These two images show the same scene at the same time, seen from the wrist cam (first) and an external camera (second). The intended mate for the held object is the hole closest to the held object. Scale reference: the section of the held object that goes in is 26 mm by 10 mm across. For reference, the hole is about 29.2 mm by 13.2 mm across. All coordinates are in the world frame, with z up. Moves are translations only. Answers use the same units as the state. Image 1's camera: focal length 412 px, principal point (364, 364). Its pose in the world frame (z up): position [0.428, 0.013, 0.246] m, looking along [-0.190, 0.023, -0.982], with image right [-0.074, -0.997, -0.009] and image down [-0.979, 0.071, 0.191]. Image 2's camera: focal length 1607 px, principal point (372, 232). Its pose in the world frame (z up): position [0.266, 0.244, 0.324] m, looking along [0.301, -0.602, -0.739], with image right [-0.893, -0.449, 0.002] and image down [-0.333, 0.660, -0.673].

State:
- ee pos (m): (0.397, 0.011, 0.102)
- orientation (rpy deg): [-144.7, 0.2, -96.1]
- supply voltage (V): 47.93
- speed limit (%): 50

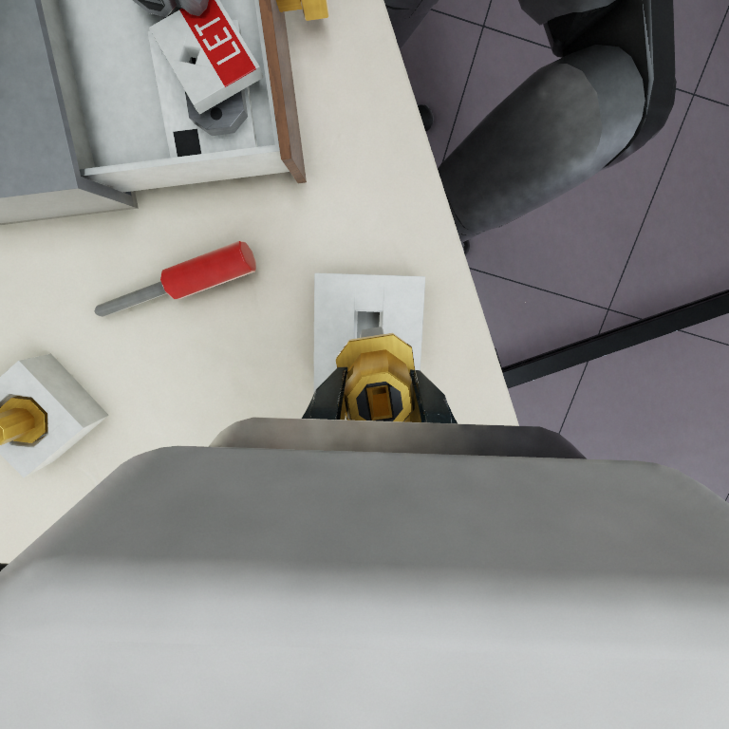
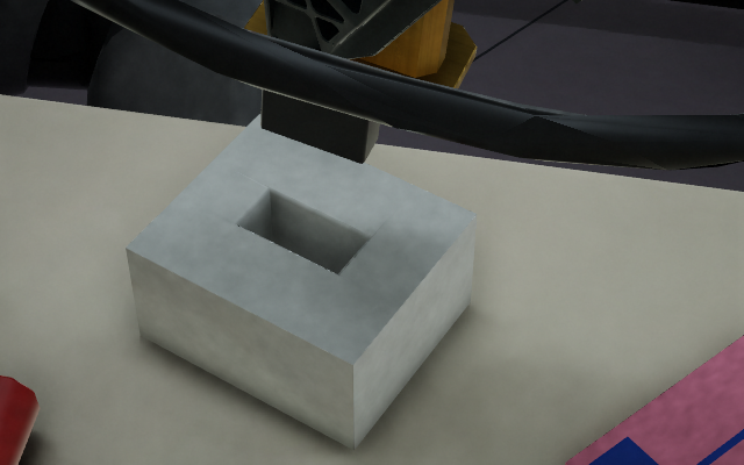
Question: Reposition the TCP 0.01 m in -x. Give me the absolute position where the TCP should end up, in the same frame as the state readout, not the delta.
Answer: (0.387, 0.011, 0.102)
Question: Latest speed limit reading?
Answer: 50%
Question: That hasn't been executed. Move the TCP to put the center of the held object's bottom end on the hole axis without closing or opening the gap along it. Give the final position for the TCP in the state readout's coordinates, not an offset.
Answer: (0.400, 0.014, 0.102)
